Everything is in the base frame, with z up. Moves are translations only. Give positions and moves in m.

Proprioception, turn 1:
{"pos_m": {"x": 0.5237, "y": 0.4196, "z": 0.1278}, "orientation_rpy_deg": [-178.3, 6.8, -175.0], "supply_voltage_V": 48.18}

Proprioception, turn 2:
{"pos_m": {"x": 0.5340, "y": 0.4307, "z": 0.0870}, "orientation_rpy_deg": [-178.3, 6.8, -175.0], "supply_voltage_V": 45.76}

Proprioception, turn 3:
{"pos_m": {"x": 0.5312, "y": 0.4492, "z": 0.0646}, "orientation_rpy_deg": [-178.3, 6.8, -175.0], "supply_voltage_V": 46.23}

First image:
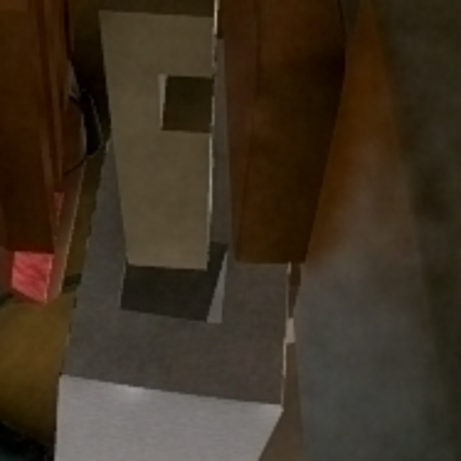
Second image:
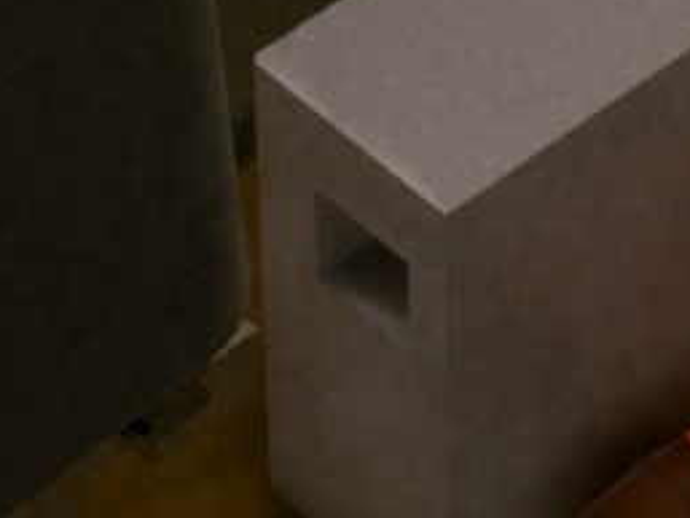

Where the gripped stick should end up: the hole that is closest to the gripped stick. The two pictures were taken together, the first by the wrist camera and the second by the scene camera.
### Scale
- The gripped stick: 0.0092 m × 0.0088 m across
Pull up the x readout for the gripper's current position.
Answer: 0.5312 m
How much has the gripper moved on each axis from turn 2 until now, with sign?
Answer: {"x": -0.0028, "y": 0.0185, "z": -0.0224}
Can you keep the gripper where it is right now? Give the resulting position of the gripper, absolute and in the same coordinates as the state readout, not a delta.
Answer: {"x": 0.5312, "y": 0.4492, "z": 0.0646}
